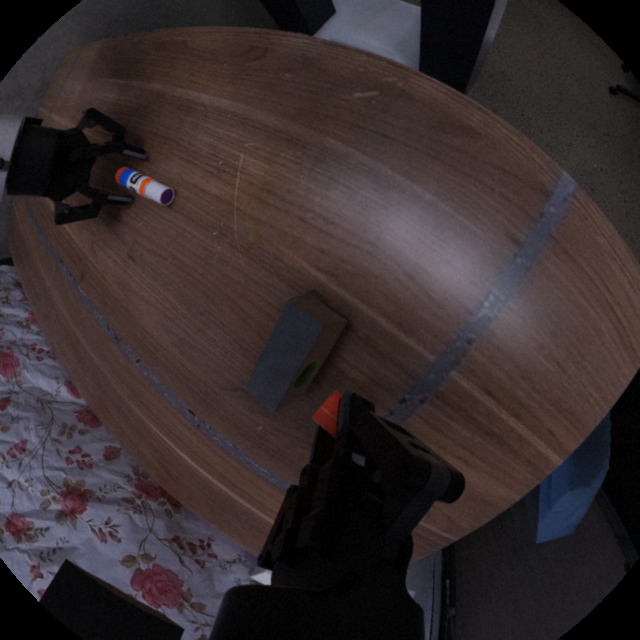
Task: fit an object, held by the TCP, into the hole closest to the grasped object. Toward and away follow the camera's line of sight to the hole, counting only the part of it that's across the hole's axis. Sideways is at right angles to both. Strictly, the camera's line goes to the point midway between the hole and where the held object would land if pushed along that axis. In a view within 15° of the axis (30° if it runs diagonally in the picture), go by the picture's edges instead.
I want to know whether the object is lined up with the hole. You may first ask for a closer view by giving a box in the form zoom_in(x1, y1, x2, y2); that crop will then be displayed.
zoom_in(230, 310, 350, 430)
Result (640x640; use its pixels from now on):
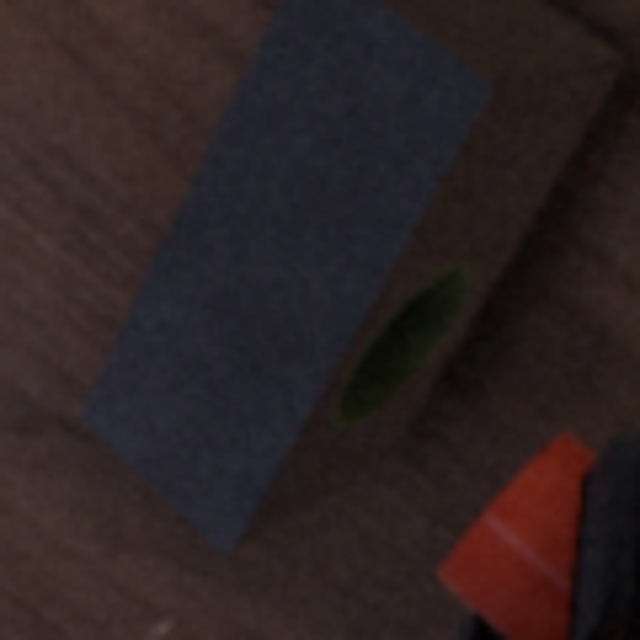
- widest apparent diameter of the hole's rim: 188 px
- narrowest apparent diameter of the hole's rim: 52 px
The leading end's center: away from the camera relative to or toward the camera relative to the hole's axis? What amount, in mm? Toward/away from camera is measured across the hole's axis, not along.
Can't tell exactly from this view: probably between 18.0 mm toward and 6.0 mm toward. I'd look again from closer, or from another side.
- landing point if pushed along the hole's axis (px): [348, 378]
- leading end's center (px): [502, 504]
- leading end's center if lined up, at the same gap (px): [551, 464]
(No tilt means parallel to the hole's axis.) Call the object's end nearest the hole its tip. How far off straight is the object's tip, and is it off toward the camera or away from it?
3.3°, toward the camera
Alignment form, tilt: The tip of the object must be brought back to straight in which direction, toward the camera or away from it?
The tip must be brought back 3.3° away from the camera.
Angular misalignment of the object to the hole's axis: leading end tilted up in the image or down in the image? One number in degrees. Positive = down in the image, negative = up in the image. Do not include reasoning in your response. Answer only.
-2.2
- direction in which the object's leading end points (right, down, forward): [-0.74, -0.60, 0.31]
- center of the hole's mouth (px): [404, 346]
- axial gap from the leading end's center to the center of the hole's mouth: 26.5 mm
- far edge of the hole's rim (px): [422, 363]
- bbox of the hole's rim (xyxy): [340, 271, 466, 419]
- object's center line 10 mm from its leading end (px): [561, 556]
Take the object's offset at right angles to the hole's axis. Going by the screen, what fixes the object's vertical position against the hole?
Bring it higher
